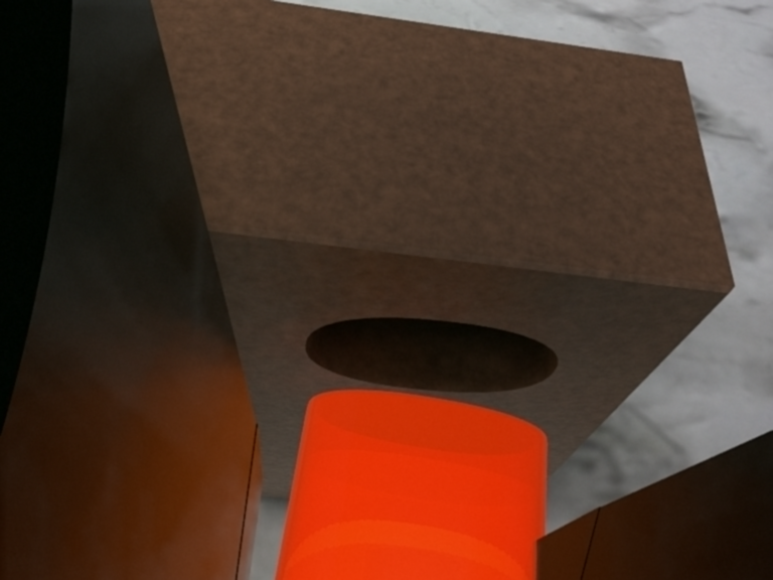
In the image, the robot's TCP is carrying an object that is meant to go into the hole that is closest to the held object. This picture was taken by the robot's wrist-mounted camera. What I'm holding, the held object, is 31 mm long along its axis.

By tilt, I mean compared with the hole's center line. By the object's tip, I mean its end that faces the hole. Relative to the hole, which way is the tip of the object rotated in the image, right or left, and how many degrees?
Right, 5 degrees
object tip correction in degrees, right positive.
-5
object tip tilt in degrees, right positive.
5
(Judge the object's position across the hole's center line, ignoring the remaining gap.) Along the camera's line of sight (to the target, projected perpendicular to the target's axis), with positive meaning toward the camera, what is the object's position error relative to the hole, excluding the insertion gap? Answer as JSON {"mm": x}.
{"mm": -3.0}
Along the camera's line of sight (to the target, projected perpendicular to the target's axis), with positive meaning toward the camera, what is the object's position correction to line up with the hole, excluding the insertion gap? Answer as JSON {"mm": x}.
{"mm": 3.0}
